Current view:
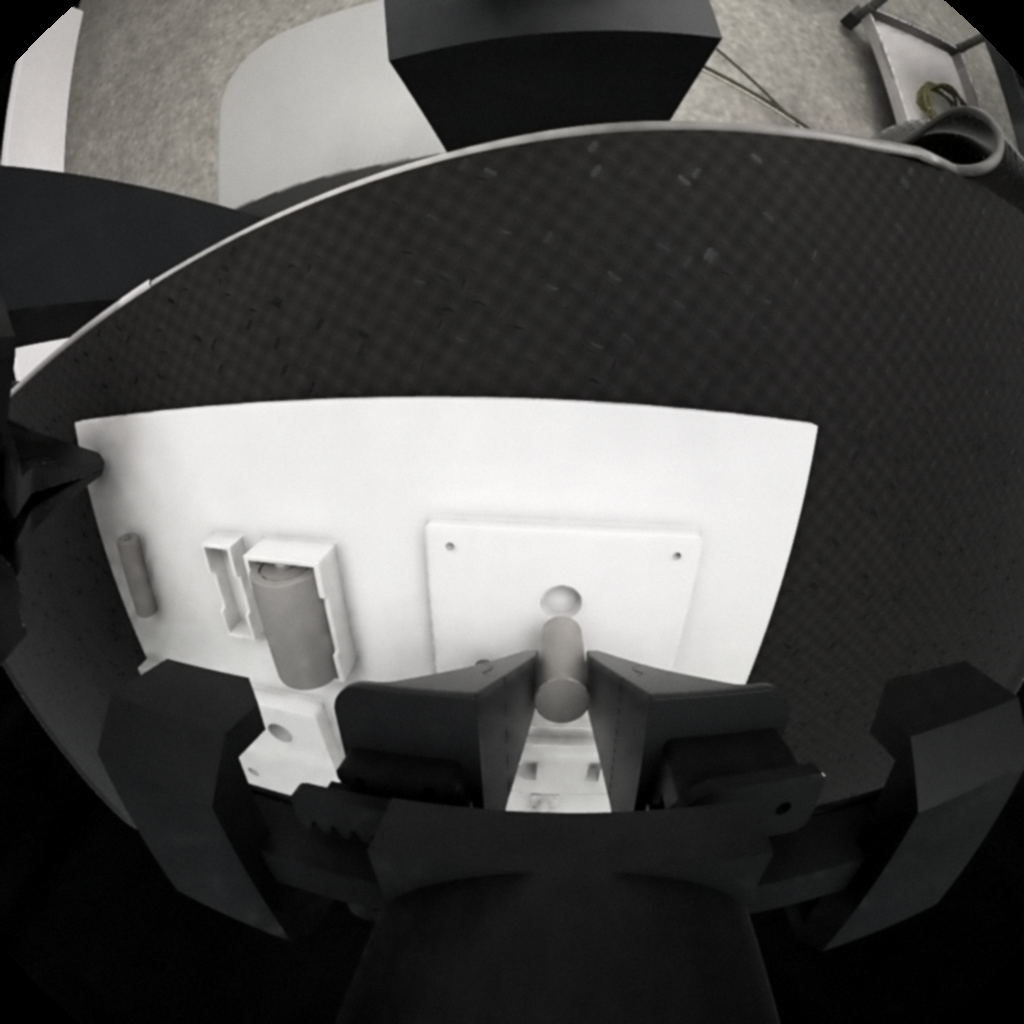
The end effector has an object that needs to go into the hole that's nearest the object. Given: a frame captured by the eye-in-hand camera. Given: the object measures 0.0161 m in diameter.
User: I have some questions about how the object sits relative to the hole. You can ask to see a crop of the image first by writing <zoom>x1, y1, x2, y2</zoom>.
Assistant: <zoom>430, 530, 680, 780</zoom>
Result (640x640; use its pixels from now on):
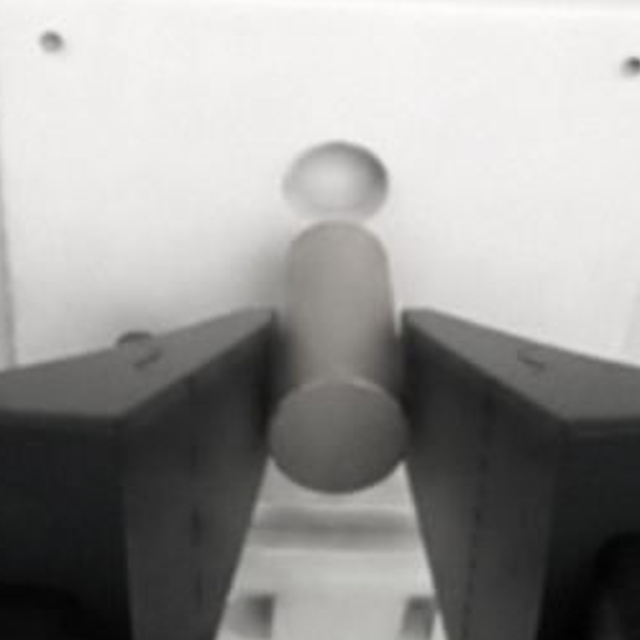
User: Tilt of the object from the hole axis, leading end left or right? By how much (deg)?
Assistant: 0°
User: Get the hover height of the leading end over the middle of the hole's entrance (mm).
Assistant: 17.1 mm
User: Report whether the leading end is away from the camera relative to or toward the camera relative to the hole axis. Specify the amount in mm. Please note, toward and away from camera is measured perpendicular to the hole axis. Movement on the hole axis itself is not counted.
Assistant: away, 3.3 mm
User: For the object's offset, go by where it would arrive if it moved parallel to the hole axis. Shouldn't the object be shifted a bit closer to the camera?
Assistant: Yes
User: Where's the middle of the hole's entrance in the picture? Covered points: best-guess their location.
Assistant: (335, 187)
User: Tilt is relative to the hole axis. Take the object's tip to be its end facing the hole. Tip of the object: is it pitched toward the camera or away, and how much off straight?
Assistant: Away, 14°
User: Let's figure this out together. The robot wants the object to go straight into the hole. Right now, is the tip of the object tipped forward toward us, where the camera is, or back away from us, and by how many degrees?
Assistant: Back away from us, 14 degrees.
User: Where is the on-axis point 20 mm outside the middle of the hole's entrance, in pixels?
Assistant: (338, 261)
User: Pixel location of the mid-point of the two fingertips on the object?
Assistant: (350, 334)
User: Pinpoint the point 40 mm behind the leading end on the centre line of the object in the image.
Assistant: (337, 399)
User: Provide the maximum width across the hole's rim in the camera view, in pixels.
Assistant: 106 px
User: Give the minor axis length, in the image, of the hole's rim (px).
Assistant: 88 px
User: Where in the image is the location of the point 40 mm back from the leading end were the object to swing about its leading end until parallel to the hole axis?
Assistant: (340, 460)
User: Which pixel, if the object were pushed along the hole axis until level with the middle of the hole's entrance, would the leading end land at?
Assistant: (334, 204)
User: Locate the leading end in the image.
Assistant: (336, 268)
